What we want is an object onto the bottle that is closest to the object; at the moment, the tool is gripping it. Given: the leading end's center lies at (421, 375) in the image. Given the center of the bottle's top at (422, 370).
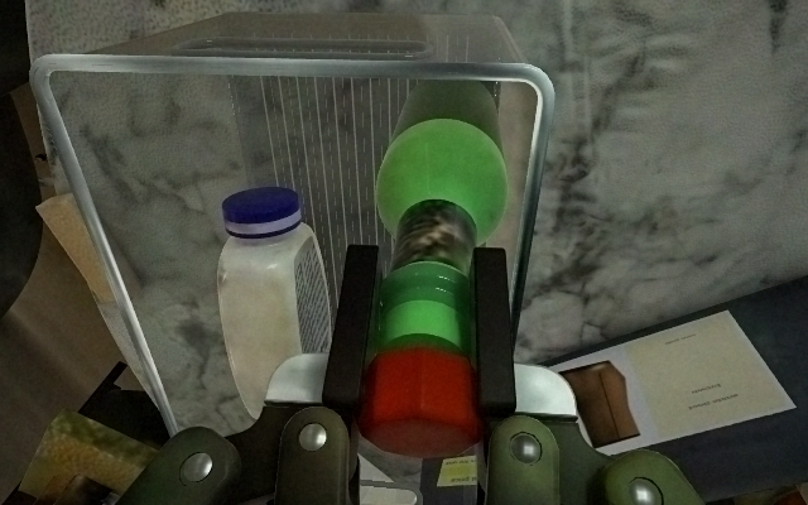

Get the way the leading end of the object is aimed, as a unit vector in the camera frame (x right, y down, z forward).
[0.06, -0.76, 0.65]
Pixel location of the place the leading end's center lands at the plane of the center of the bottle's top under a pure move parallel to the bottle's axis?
(423, 362)
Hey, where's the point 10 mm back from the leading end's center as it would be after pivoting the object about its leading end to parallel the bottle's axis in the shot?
(417, 414)
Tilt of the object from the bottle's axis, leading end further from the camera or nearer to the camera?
nearer
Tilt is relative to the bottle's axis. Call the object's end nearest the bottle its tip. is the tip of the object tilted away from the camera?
no
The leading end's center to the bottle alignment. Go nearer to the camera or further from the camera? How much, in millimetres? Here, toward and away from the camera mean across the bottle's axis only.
further, 3 mm
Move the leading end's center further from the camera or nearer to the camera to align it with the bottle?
further
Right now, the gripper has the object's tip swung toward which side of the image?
Left
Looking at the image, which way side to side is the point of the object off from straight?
Left
